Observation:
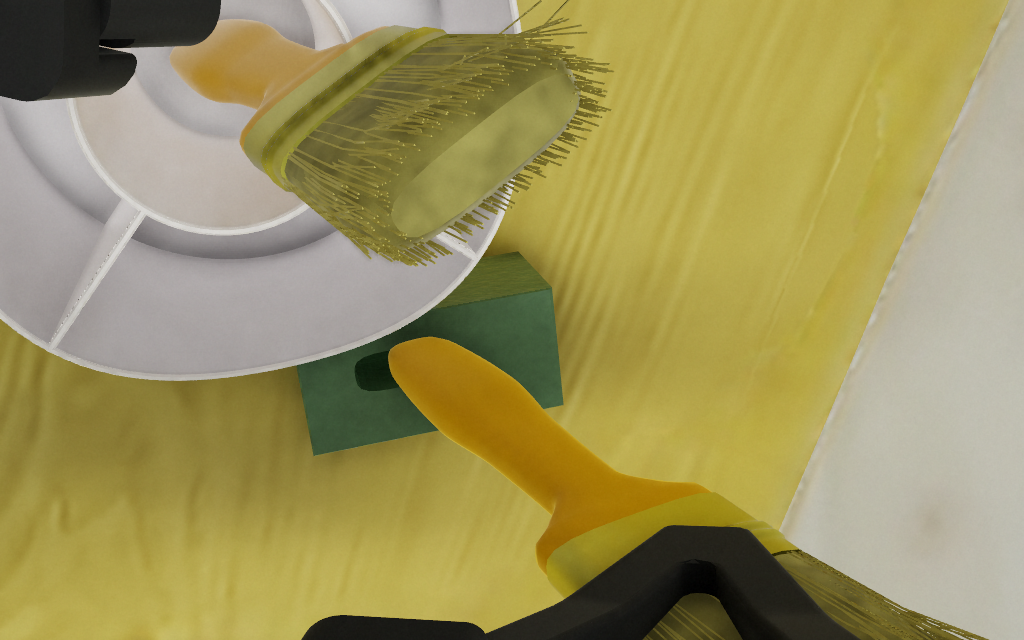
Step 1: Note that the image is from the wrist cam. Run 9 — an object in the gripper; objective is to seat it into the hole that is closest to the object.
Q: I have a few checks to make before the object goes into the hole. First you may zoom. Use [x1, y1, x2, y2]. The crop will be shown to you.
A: [320, 250, 580, 510]
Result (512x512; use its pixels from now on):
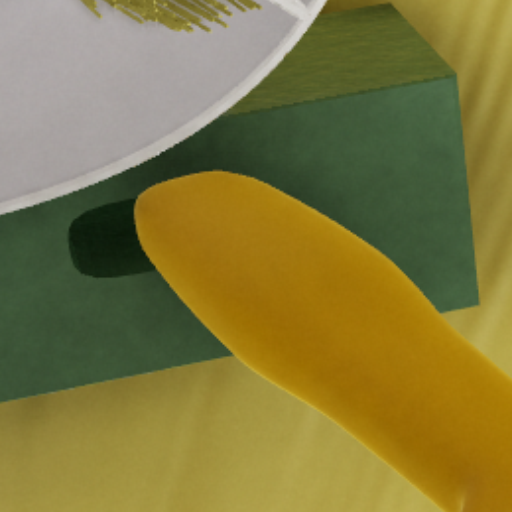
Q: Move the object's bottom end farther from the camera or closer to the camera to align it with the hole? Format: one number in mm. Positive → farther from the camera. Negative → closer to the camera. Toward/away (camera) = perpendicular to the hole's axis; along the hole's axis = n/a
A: +7
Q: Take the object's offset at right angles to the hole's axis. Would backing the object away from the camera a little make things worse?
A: No
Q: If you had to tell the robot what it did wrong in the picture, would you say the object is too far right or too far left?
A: I'd say it's too far right.
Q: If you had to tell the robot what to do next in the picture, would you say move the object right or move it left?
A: I'd say move it left.
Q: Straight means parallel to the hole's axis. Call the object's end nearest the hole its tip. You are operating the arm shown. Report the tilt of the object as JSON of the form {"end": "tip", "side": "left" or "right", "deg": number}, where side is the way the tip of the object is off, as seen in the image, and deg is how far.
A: {"end": "tip", "side": "left", "deg": 12}
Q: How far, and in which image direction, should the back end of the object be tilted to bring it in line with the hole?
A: 12° to the left
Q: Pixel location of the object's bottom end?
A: (177, 194)
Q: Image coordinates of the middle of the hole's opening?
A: (147, 234)
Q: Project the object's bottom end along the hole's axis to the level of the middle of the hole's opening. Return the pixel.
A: (169, 176)
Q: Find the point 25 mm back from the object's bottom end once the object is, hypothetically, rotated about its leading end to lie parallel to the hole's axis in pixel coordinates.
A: (206, 262)
